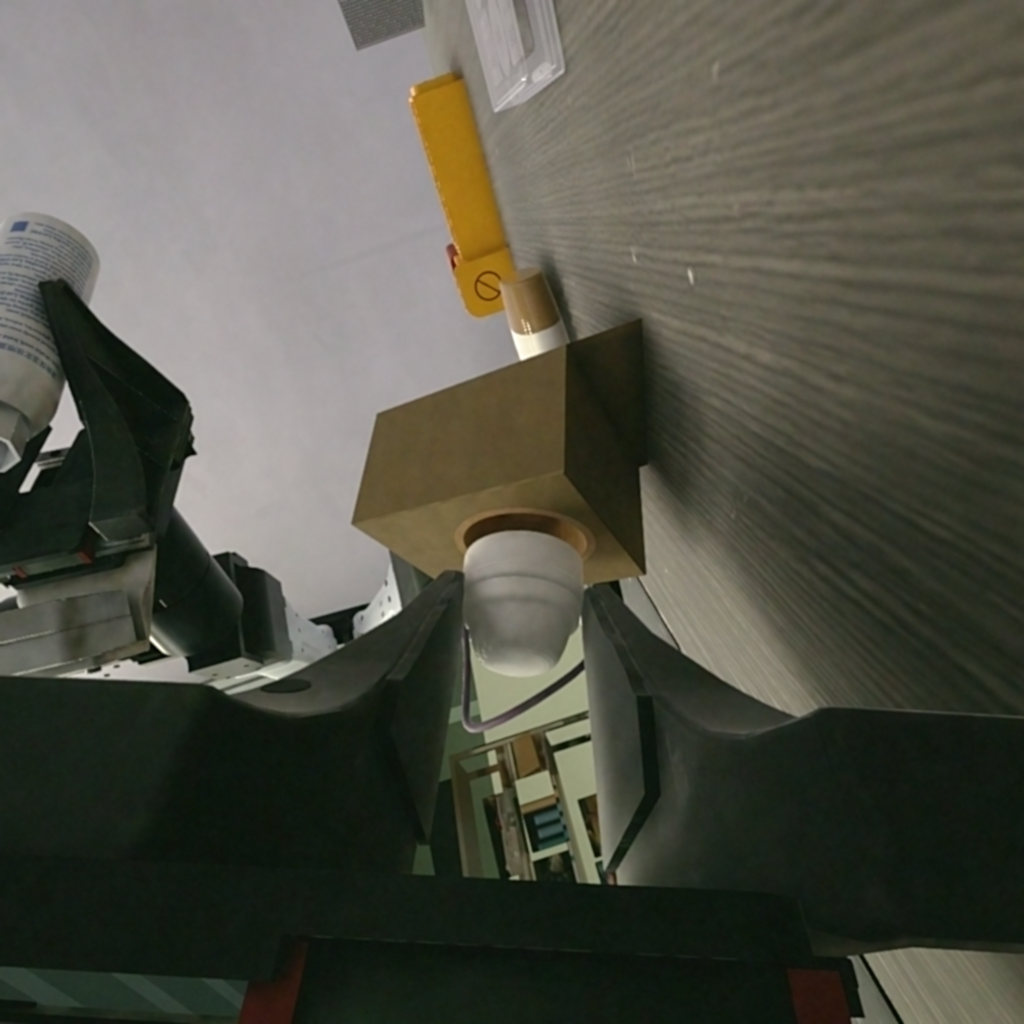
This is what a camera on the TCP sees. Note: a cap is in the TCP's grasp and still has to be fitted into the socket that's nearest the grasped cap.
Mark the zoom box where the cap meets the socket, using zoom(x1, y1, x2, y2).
zoom(380, 480, 700, 800)
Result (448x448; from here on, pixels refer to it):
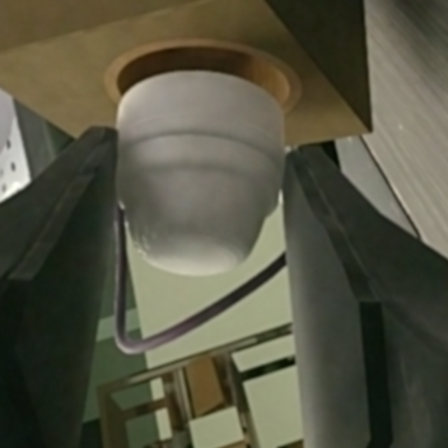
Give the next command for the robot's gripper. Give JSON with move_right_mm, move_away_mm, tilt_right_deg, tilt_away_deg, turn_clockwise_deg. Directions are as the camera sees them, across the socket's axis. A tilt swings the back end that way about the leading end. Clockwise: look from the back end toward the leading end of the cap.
{"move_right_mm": 0.0, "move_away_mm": 3.5, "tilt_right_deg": 0, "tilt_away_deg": 7, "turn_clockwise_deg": 0}
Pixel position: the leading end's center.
(200,117)
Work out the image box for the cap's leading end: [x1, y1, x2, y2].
[119, 69, 283, 158]
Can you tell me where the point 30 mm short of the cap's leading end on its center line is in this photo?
(192,258)
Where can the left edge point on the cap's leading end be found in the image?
(118,112)
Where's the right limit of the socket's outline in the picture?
(288,94)
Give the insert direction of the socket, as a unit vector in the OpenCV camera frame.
[0.06, -0.86, 0.51]
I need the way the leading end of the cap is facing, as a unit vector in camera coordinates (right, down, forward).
[0.07, -0.79, 0.60]
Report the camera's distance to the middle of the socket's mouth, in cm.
16.7 cm
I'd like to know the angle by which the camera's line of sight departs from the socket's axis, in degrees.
63 deg
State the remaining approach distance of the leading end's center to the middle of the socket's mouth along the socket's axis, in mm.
8 mm
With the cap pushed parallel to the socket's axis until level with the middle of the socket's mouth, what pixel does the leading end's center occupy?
(202,82)
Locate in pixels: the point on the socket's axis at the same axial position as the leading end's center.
(200,124)
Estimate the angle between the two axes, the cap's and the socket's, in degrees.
7 deg
